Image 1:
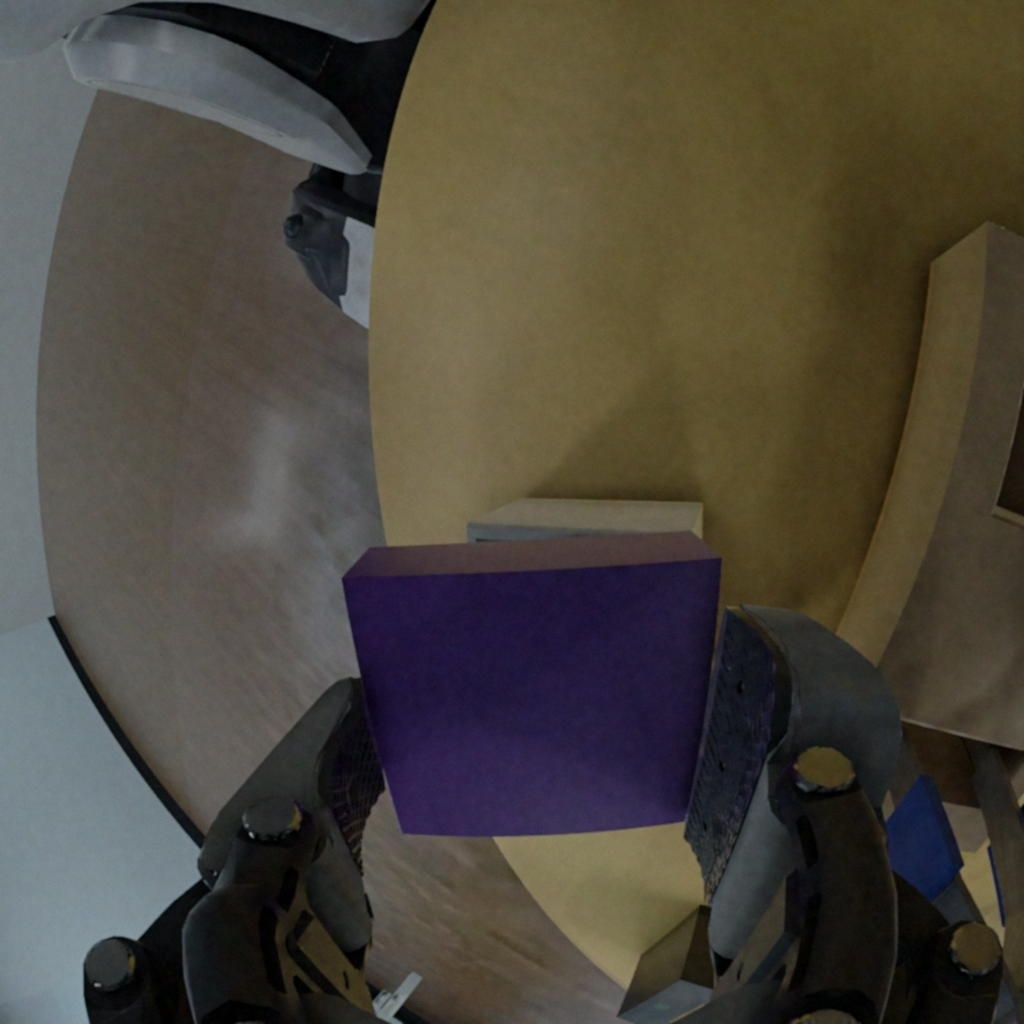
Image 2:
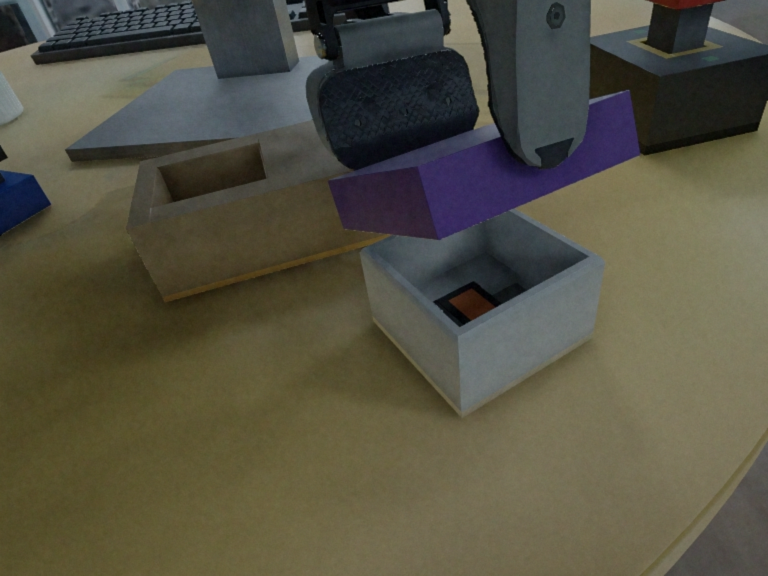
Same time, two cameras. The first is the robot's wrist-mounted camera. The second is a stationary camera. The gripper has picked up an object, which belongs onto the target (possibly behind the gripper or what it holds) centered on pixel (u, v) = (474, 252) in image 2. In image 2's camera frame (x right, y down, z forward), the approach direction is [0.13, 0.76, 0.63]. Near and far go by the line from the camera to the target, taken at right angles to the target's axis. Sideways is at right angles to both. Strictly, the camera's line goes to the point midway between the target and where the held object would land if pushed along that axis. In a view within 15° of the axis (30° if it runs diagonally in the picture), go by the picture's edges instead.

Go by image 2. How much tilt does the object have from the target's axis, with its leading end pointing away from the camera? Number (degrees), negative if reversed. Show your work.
If it were straight, the object would be seen about 60° from end-on
It's seen about 81° from end-on
Its back end leans 81 - 60 = 21° further from the camera, so its leading end points nearer to the camera
=> -21

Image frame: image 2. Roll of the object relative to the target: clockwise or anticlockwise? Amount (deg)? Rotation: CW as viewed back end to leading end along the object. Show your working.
Across its leading end, its midline runs from [381, 234] to [555, 164]
Matched to the target, that would run from [382, 234] to [554, 164]
So it's rolled about 1° clockwise
=> clockwise, 1 deg

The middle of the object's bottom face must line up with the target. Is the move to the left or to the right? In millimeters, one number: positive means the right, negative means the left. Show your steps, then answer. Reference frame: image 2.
Leading end at [474, 197], target at [474, 252]
Gap along the axis ≈ 21.2 mm
Pushed straight on, it lands at [475, 252]
Its miss has a component of 1.5 px to the right
Scale that way ≈ 3.04 px/mm
Offset = 1.5 / 3.04 = 0.5 mm
=> -0.5

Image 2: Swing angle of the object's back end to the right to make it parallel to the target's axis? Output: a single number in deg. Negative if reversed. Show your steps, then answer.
Leading end at [474, 197]
10 mm back along its center line: [466, 165]
If it were straight, that would be at [473, 167]
The difference has a component of 7.5 px to the left
At about 3.39 px/mm, that's 7.5 / 3.39 = 2.2 mm
Its back end leans asin(2.2 / 10) = 13° that way, so its leading end points to the right
=> 13

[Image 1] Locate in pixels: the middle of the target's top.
[571, 639]

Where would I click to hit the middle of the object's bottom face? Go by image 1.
[537, 681]

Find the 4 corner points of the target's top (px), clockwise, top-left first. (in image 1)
[463, 525], [688, 535], [675, 745], [482, 710]

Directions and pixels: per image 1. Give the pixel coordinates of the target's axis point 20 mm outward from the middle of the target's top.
[541, 677]

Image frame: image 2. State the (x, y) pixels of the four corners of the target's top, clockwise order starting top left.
[359, 248], [486, 190], [605, 257], [457, 339]

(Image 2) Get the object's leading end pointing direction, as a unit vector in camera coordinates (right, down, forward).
[0.30, 0.91, 0.28]

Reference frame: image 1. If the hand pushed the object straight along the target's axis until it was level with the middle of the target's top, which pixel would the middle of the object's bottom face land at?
[569, 640]
